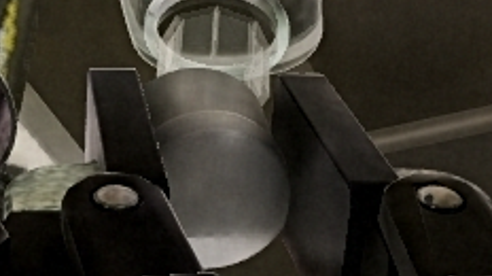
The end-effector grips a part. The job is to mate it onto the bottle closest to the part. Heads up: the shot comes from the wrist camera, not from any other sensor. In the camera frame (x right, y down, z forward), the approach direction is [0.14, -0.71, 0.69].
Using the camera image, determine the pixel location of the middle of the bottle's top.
[211, 92]

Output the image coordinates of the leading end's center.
[190, 133]

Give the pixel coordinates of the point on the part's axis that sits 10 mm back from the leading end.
[201, 168]

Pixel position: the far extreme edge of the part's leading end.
[191, 195]

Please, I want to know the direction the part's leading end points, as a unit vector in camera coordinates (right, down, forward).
[-0.06, -0.43, 0.90]

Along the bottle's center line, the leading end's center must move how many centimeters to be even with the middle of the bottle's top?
1.0 cm

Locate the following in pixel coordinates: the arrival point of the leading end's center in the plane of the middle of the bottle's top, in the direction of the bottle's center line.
[194, 84]

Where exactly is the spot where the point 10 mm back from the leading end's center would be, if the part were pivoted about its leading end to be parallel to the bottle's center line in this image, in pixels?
[186, 185]

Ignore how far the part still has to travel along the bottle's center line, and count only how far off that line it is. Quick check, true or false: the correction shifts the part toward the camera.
False

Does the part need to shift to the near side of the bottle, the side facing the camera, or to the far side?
far

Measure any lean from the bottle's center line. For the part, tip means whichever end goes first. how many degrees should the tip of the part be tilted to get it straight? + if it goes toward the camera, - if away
+20°

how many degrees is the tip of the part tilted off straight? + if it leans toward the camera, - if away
-20°

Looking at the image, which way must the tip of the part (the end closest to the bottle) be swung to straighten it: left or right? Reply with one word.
right
